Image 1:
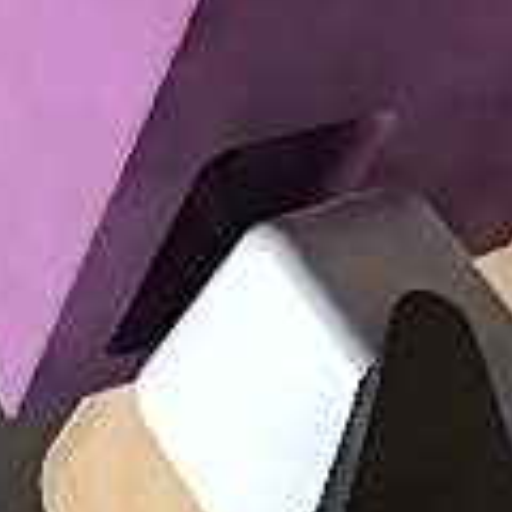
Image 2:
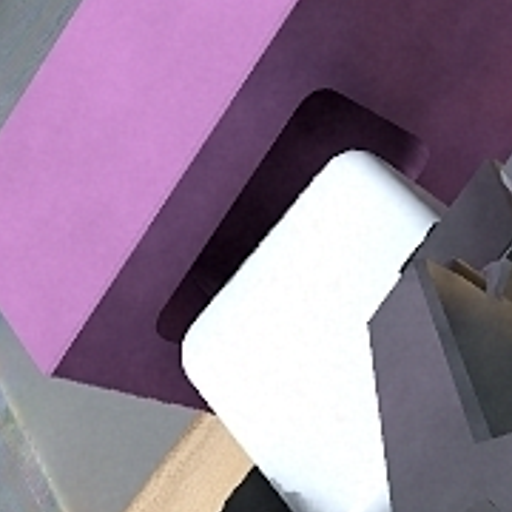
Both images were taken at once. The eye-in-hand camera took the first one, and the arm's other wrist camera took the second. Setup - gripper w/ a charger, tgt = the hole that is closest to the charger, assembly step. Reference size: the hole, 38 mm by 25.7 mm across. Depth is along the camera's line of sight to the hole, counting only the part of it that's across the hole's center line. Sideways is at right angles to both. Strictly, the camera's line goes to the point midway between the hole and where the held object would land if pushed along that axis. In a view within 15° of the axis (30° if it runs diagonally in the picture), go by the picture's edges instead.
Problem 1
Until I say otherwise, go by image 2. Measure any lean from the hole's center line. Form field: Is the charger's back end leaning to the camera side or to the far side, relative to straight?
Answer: The back end leans 4° to the far side.
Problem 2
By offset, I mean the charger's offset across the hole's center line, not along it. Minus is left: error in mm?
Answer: -2.3 mm
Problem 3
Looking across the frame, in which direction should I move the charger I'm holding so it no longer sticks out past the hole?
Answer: To the right.
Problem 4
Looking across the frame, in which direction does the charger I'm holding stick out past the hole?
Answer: To the left.
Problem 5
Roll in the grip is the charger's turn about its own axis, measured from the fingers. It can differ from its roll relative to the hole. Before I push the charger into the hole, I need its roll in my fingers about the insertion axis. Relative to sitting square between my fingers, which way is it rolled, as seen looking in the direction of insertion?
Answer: Clockwise
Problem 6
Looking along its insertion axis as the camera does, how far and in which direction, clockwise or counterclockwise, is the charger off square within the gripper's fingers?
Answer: It's 7° clockwise off square in the fingers.
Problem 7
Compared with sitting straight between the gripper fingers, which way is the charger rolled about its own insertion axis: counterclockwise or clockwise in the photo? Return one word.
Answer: clockwise
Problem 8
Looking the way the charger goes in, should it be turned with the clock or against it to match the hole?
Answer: Against it
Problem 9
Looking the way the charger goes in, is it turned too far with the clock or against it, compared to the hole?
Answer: With it
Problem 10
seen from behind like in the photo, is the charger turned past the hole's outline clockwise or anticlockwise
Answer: clockwise
